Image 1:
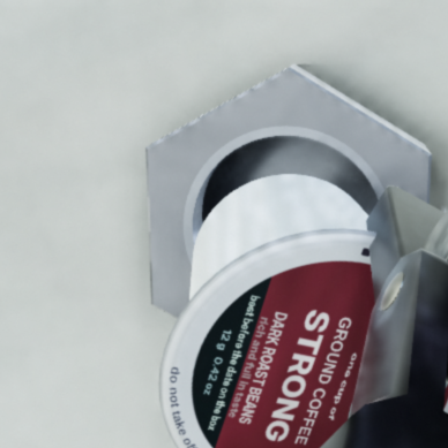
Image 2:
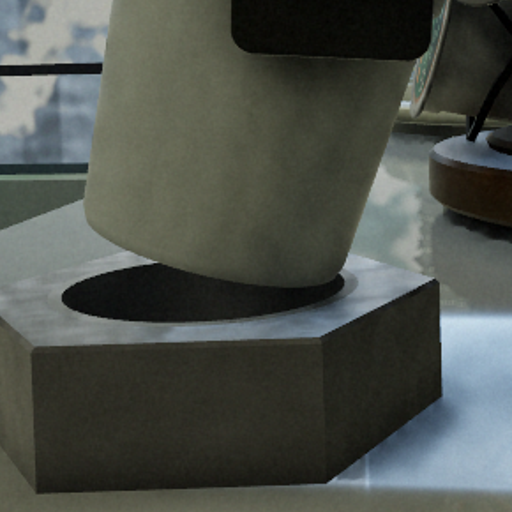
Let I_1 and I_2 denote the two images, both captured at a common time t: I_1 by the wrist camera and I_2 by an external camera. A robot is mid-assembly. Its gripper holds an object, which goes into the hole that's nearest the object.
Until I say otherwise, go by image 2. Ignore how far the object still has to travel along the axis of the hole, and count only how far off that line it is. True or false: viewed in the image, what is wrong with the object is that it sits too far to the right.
True
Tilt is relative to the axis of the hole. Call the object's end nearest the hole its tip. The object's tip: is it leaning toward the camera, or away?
away
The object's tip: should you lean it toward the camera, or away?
toward
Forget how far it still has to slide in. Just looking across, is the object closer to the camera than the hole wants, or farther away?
closer
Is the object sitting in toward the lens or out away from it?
in
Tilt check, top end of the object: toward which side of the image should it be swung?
Left
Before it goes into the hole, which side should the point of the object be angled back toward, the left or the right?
It should be angled back toward the right.
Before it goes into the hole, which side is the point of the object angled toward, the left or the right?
It's angled toward the left.
